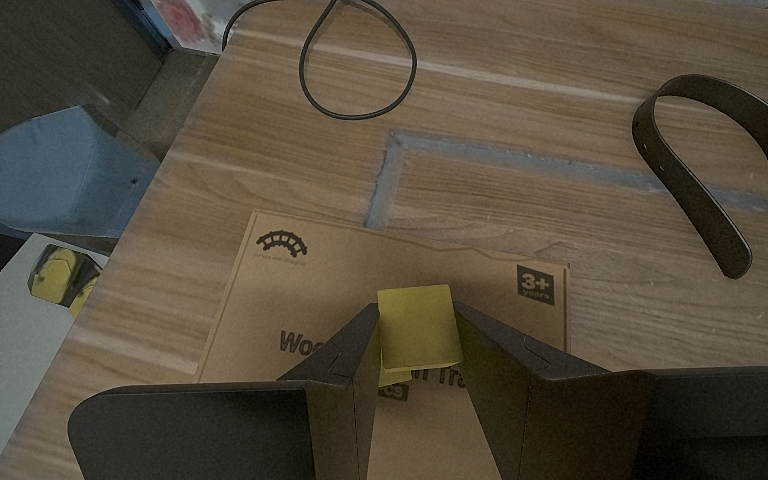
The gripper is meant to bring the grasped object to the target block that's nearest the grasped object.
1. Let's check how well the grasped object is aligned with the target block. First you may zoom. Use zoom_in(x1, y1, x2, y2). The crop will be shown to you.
zoom_in(330, 250, 510, 430)
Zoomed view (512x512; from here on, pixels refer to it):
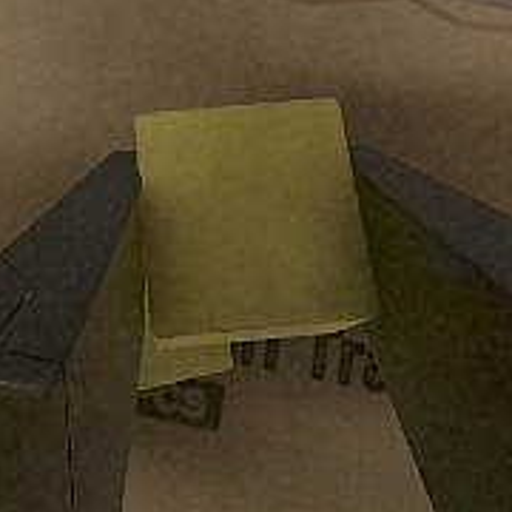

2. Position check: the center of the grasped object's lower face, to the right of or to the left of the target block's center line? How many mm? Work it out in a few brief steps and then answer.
Leading end at (234, 244), target block at (142, 304)
Gap along the axis ≈ 21.9 mm
Pushed straight on, it lands at (223, 240)
Its miss has a component of 81.4 px right
Scale that way ≈ 5.94 px/mm
Offset = 81.4 / 5.94 = 13.7 mm
Final answer: 13.7 mm right

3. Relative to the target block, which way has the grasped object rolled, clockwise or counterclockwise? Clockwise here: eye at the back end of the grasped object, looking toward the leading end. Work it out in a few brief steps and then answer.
Across its leading end, its midline runs from (146, 252) to (322, 236)
Matched to the target block, that would run from (148, 263) to (319, 225)
So it's rolled about 7° clockwise
Final answer: Clockwise

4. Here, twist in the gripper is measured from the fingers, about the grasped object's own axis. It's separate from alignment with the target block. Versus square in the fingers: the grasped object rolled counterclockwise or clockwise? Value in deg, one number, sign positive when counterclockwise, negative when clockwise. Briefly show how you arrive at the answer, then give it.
Across its leading end, its midline runs from (146, 252) to (322, 236)
Square in the fingers, that would run from (146, 246) to (322, 241)
So it's rolled about 3° counterclockwise
Final answer: 3

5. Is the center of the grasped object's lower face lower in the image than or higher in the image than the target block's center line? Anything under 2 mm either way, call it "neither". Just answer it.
Higher

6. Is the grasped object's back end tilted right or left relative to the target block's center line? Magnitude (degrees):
0 degrees

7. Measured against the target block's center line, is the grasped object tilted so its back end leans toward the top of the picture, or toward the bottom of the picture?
Up

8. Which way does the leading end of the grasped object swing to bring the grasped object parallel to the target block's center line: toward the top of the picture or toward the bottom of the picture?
Up

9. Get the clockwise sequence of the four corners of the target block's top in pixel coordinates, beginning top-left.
(53, 241), (200, 209), (235, 369), (80, 406)

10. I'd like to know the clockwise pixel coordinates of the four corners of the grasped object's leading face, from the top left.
(140, 164), (306, 149), (339, 332), (154, 349)

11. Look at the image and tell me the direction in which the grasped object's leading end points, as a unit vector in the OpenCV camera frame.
[0.02, 0.47, 0.88]

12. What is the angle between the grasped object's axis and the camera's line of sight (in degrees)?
10
